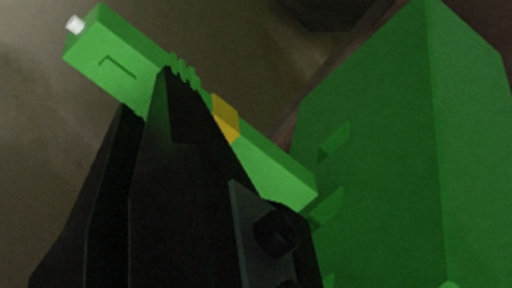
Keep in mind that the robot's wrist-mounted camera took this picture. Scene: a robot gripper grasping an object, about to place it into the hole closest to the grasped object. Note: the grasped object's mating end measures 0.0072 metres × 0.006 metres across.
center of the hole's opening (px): [324, 211]
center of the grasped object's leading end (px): [302, 197]
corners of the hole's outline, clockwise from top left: [308, 213], [344, 183], [341, 209], [304, 240]
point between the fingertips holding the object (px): [158, 80]
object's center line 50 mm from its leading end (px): [80, 28]
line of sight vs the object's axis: 59 degrees
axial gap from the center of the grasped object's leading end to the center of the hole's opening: 3.9 mm
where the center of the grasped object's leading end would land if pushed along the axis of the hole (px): [319, 211]
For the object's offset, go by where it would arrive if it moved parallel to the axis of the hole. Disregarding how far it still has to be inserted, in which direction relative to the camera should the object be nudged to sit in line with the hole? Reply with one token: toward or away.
toward
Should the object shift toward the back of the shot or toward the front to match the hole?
Toward the front
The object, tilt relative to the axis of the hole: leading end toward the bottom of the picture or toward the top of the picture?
up
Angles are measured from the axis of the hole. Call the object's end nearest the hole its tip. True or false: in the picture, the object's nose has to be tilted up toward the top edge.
False
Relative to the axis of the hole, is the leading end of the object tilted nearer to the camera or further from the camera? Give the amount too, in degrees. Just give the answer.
further, 13 degrees
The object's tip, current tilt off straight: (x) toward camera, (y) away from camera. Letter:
y
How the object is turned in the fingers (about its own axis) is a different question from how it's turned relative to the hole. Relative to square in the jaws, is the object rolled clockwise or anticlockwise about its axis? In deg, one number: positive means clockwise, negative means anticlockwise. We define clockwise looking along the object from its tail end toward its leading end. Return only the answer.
-3
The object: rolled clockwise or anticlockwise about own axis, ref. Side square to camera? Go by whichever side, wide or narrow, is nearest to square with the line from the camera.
clockwise
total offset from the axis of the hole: 2.2 mm
